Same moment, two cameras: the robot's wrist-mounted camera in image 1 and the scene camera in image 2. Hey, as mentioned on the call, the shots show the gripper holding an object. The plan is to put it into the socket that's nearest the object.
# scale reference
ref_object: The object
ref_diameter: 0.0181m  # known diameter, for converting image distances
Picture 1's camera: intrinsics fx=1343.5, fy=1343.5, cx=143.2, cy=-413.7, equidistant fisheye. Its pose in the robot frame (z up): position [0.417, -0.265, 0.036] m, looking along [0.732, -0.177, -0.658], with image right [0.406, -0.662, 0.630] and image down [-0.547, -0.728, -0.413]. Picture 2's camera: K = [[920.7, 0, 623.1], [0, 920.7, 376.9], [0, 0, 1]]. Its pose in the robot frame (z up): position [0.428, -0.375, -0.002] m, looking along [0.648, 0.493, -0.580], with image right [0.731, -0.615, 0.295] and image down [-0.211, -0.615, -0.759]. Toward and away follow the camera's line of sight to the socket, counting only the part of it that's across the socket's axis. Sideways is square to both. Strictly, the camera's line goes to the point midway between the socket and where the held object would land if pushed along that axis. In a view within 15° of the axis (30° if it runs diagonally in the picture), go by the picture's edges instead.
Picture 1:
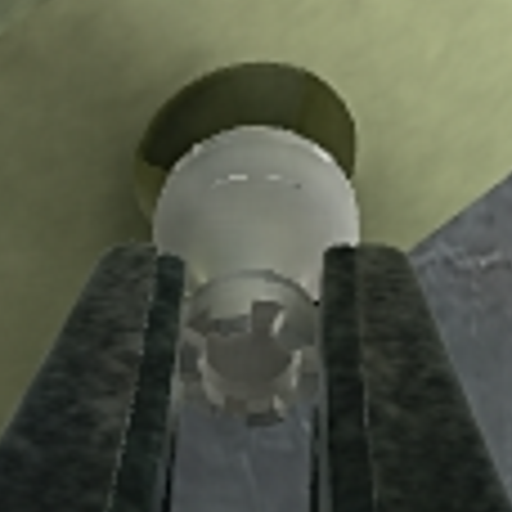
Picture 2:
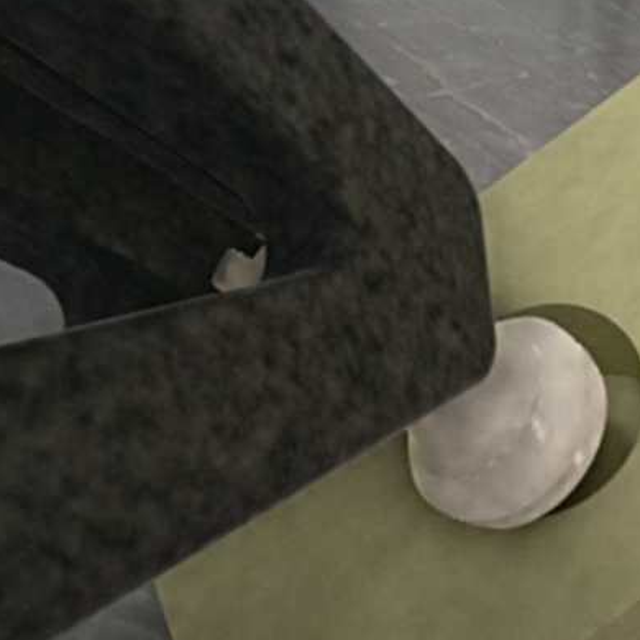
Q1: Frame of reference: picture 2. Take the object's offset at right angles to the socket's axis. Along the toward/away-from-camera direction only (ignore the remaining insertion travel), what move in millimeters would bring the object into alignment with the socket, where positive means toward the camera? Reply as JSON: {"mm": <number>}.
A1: {"mm": -3}

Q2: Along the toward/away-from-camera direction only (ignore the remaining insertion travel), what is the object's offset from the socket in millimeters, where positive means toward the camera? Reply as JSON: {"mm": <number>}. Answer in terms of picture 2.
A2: {"mm": 3}

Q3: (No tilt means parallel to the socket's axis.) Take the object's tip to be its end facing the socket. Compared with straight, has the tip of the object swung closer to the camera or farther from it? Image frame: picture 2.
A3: closer

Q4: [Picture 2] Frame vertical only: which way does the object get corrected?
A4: Toward the top

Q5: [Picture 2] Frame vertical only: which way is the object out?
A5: Toward the bottom
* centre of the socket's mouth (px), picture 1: (247, 164)
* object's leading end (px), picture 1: (256, 210)
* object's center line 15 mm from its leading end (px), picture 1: (252, 288)
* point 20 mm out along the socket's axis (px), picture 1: (308, 280)
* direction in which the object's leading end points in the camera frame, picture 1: [0.10, 0.01, 1.00]
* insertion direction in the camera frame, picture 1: [-0.17, -0.08, 0.98]
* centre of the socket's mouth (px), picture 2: (535, 406)
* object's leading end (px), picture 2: (525, 434)
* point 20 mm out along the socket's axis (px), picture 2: (431, 302)
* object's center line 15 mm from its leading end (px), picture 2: (403, 354)
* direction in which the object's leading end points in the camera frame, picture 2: [0.54, 0.44, 0.72]
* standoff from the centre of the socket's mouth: 3 mm
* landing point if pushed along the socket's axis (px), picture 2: (536, 443)
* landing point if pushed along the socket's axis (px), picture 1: (250, 197)

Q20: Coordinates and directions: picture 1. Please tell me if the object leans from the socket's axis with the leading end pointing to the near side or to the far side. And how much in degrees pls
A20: 11° to the far side

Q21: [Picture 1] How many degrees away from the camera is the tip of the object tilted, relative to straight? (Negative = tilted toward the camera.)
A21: 11°
